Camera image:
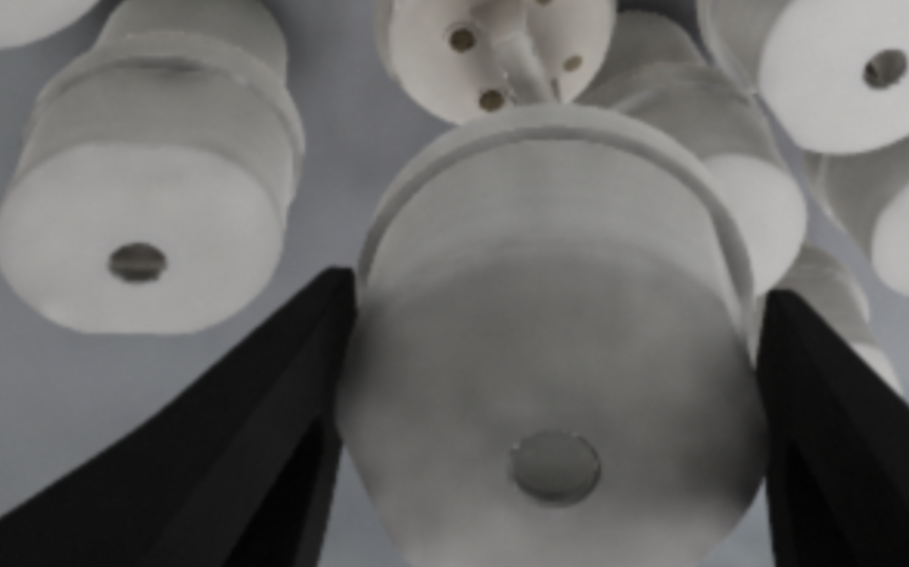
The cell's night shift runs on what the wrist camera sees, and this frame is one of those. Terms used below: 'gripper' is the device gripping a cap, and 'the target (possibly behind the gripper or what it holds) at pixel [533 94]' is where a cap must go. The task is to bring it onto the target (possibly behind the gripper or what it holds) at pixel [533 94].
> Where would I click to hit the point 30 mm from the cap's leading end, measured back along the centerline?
(553, 460)
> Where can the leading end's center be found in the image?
(554, 280)
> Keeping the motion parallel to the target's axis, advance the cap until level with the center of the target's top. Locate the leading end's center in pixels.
(508, 98)
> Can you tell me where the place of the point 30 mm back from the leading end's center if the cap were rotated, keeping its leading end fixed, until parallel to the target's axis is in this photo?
(612, 502)
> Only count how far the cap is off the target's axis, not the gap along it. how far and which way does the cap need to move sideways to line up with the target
4 mm right
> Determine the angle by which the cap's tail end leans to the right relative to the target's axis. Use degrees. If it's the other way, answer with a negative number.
-8
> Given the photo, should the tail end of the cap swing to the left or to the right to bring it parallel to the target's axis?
right
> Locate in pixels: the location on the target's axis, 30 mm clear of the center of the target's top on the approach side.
(569, 216)
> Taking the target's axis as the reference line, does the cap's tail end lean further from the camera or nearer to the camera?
nearer
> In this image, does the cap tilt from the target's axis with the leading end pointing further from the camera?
yes
